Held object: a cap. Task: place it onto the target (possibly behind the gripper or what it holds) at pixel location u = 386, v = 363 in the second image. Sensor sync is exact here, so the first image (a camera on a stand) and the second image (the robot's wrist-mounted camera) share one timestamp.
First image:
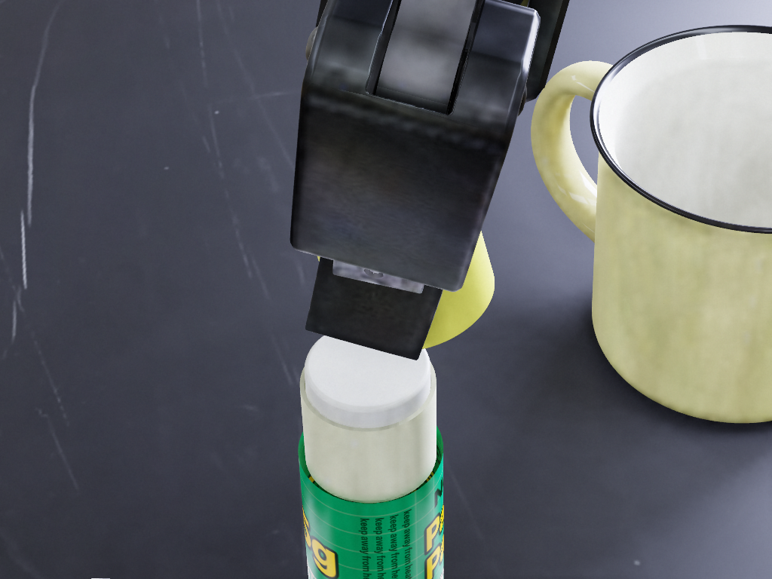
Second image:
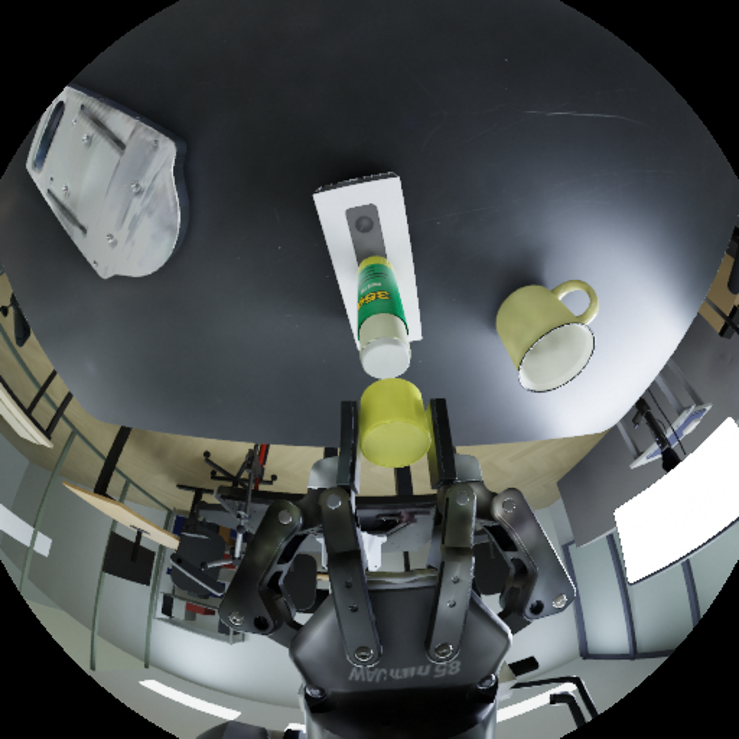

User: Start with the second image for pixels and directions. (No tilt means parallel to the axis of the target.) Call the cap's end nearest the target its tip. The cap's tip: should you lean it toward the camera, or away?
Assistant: toward
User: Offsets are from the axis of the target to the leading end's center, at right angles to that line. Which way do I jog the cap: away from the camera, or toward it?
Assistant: toward
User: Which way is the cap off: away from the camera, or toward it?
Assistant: away
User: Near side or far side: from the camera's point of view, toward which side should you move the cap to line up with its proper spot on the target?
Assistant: Near side
